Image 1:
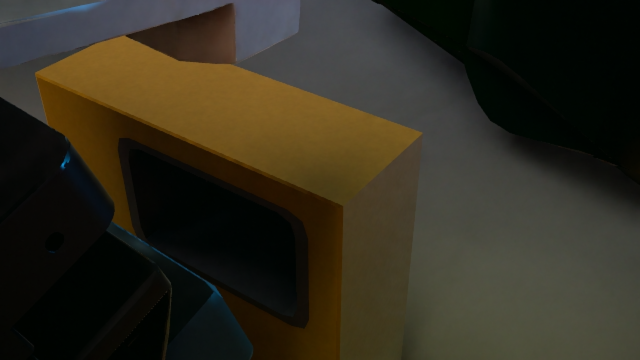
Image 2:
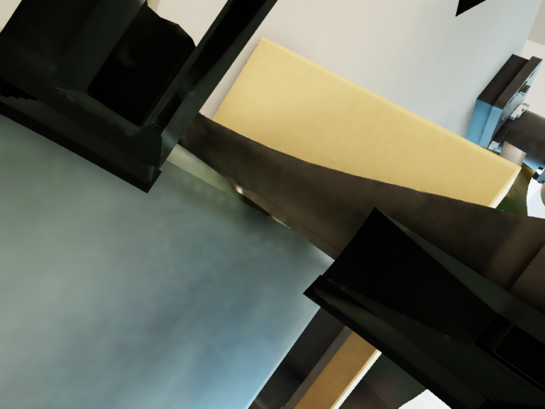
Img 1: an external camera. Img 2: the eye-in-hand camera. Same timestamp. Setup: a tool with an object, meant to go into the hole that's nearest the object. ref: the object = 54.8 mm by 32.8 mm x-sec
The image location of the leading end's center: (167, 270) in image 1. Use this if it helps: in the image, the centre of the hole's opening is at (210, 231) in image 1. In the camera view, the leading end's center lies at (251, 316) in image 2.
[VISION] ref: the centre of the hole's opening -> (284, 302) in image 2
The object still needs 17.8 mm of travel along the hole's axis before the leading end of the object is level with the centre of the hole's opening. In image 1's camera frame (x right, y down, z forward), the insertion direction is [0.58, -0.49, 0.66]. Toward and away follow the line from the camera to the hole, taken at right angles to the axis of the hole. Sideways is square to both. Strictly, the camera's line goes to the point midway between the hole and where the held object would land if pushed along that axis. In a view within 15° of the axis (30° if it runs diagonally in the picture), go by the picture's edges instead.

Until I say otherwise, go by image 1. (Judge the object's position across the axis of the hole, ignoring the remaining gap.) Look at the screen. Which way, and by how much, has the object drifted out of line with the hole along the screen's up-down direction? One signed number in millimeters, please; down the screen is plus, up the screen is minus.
+1.1 mm
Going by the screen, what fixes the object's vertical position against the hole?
Bring it higher
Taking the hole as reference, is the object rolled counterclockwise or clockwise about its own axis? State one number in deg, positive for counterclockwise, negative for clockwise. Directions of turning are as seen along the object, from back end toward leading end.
+2
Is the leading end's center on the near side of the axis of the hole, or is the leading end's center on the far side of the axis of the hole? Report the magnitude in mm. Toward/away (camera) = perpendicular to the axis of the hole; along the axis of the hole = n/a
Near side, 1.7 mm
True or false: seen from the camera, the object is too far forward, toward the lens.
True
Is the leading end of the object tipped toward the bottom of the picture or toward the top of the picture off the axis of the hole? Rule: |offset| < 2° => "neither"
Up
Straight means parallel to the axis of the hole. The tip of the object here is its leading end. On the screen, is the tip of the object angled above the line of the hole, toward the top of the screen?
Yes
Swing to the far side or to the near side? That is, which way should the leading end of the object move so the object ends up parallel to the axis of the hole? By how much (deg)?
Far side, 17°
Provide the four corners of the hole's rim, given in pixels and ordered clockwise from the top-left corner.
(125, 143), (294, 220), (297, 322), (143, 240)
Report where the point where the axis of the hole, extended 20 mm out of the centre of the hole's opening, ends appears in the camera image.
(155, 274)
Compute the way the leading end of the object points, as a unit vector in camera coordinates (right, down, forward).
[0.60, -0.69, 0.40]
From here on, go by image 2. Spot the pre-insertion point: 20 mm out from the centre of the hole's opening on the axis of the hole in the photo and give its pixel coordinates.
(249, 309)
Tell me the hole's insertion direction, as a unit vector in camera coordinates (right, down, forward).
[0.46, 0.14, 0.88]
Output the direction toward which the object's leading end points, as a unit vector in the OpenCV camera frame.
[0.62, 0.37, 0.69]
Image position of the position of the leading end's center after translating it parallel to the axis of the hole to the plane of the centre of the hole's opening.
(282, 308)
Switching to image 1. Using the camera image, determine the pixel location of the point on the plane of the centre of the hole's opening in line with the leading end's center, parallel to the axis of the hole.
(215, 232)
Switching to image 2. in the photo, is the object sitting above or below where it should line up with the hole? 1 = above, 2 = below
2
